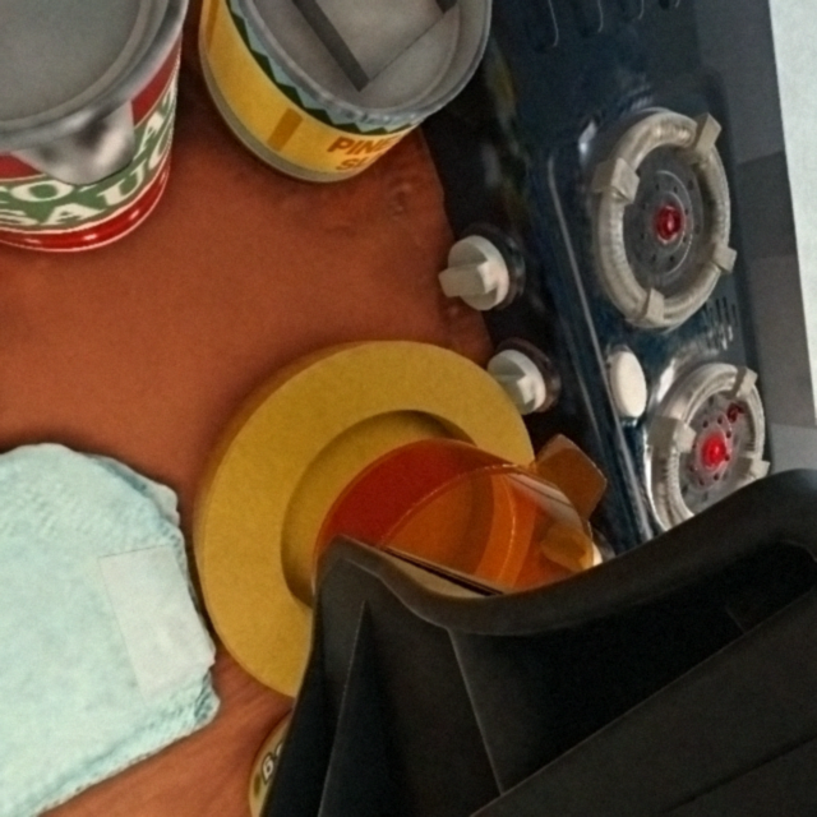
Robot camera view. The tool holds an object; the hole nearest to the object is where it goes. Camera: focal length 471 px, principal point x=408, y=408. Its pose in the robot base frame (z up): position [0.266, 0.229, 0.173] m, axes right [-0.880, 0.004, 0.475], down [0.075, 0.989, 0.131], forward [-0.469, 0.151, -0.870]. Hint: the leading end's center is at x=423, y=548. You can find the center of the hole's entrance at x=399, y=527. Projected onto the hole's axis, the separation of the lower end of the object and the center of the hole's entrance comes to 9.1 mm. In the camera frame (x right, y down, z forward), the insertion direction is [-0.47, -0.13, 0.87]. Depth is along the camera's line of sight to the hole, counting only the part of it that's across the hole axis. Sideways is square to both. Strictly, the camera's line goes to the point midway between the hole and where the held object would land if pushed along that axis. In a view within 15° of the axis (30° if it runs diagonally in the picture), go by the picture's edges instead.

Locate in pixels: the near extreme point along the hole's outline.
x=312, y=459
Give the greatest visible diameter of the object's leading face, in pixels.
236 px
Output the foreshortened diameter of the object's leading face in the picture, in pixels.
180 px
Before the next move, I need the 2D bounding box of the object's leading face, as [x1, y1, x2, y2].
[311, 438, 515, 652]
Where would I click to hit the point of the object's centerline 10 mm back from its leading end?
x=437, y=562
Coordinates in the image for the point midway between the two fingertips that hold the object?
x=340, y=546
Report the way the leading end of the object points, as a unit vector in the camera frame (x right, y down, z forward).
[-0.45, -0.21, 0.87]
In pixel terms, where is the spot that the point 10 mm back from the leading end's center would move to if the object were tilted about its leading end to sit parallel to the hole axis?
x=438, y=560
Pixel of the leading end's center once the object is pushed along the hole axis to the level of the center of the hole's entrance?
x=411, y=539
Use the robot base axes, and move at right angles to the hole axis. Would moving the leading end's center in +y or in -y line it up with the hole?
-y
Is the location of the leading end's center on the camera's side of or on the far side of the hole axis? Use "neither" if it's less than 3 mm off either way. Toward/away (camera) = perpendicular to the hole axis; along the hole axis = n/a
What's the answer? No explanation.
far side
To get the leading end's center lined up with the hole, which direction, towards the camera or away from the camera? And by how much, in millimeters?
towards, 7.8 mm
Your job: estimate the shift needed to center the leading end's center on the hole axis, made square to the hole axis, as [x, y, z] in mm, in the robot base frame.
[5.1, -6.0, 0.0]
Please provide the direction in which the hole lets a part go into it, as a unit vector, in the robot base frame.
[0.00, 0.00, -1.00]
